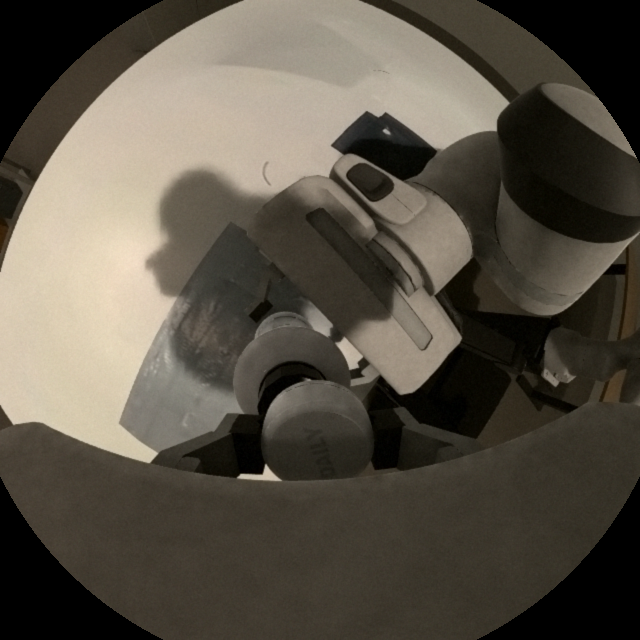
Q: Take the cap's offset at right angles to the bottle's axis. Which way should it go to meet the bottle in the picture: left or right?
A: Left
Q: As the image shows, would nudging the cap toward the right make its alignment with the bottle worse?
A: Yes
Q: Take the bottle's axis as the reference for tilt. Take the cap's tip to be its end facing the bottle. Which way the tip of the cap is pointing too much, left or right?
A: It points too much to the right.
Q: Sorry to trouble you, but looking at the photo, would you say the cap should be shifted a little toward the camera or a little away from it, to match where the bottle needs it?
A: toward
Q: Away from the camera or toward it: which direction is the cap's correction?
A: Toward the camera.
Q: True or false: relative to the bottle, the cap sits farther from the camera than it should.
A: True
